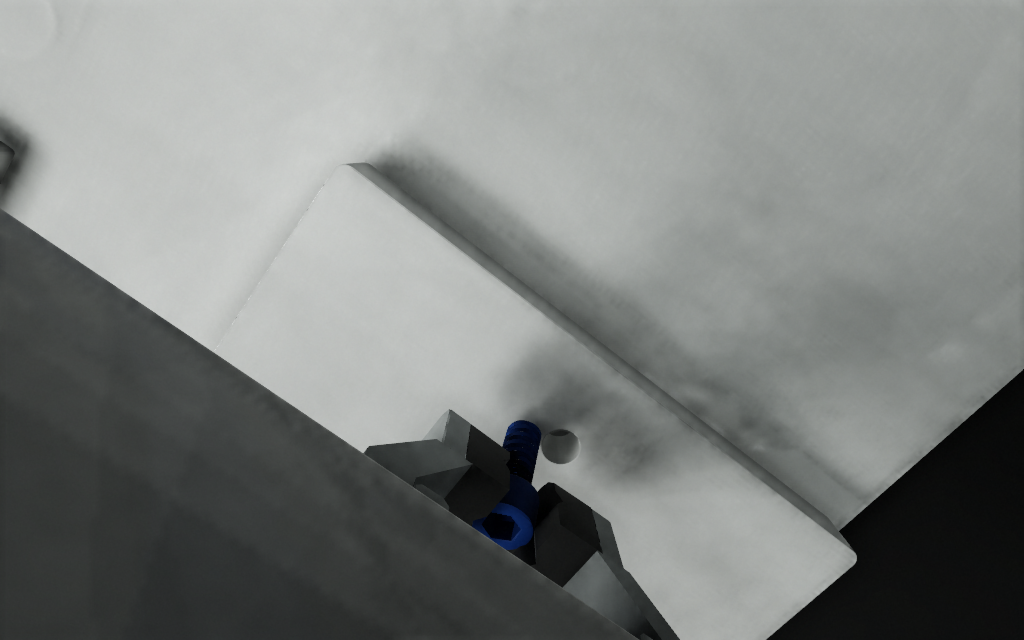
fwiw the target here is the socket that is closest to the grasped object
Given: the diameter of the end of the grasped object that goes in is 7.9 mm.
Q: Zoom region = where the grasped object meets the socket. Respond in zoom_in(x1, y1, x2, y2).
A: zoom_in(430, 340, 620, 530)
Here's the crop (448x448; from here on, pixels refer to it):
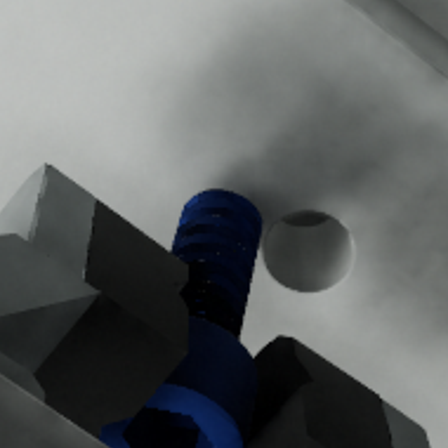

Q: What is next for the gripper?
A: Swing the grasped object's rear end 8 degrees right and 11 degrees towards the camera, pivoting on its leading end. Shift the grasped object 8.3 mm right and 4.8 mm away from the camera. Then push it straight in.
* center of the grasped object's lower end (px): [222, 218]
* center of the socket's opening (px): [308, 252]
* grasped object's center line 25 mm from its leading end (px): [173, 414]
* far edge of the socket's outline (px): [309, 292]
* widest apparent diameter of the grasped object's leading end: 82 px
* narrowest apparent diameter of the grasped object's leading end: 64 px
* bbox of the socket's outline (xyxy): [264, 212, 353, 292]
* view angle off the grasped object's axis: 40 degrees
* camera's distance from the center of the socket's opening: 13.8 cm
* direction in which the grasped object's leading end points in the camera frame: [0.17, -0.46, 0.87]
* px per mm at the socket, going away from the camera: 9.1
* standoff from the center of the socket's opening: 2.1 mm
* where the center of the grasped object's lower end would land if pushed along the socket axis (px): [223, 208]
